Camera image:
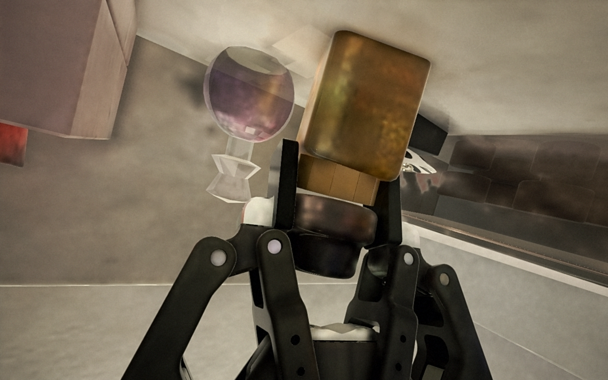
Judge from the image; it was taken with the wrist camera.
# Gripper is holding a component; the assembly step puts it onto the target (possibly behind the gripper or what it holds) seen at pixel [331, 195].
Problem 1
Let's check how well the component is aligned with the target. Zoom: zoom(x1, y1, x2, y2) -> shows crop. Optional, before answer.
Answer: zoom(260, 130, 400, 270)
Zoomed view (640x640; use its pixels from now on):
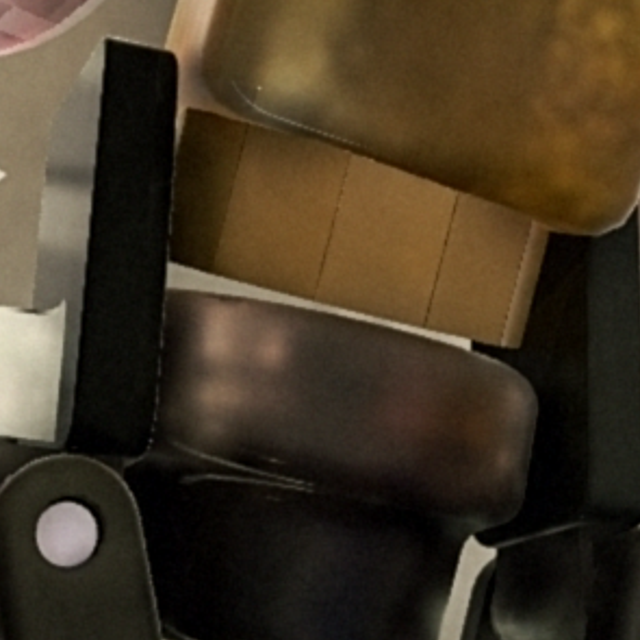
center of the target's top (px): (328, 299)
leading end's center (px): (312, 334)
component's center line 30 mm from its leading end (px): (254, 631)
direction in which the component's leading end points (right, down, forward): [0.20, -0.97, 0.15]
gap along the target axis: 3.9 mm
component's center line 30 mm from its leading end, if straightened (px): (240, 617)
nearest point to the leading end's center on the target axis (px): (319, 336)
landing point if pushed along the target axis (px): (321, 297)
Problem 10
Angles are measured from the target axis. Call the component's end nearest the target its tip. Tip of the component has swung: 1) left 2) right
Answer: 1
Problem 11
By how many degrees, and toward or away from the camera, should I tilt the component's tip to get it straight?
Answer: 10 degrees, toward the camera.
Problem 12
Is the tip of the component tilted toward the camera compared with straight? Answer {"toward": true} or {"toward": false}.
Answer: {"toward": false}
